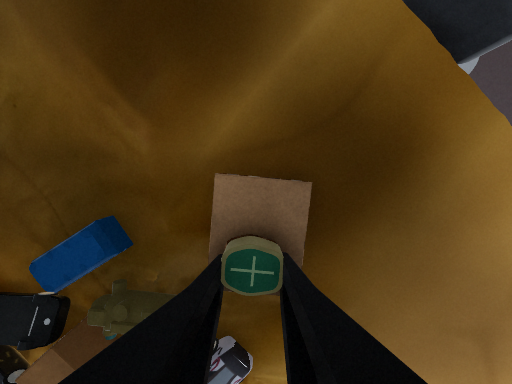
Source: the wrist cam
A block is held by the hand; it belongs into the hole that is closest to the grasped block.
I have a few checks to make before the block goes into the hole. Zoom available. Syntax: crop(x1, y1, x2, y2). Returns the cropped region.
crop(190, 180, 310, 300)
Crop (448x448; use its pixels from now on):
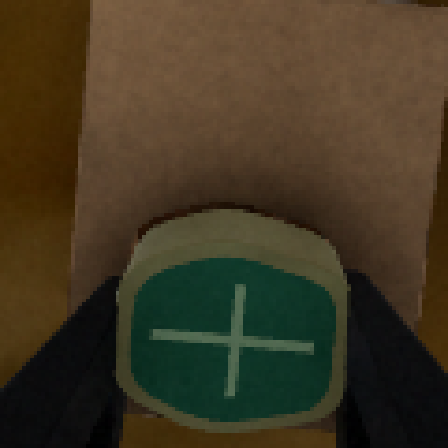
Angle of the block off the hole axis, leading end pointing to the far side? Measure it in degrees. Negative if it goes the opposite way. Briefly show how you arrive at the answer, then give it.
If it were straight, the block would be seen about 23° from end-on
It's seen about 20° from end-on
Its rear end leans 23 - 20 = 3° to the near side, so its leading end points to the far side
Answer: 3
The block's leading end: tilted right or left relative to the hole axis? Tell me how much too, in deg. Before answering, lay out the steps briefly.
Leading end at [233, 294]
10 mm back along its center line: [232, 321]
If it were straight, that would be at [233, 325]
The difference has a component of 0.4 px left
At about 7.6 px/mm, that's 0.4 / 7.6 = 0.1 mm
Its rear end leans asin(0.1 / 10) = 1° that way, so its leading end points right
Answer: right, 1°
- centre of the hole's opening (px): [229, 285]
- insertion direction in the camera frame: [-0.01, -0.09, 1.00]
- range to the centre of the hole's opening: 12.3 cm
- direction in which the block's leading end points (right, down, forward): [-0.01, -0.03, 1.00]
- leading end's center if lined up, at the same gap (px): [229, 298]
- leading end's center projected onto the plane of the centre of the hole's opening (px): [233, 281]
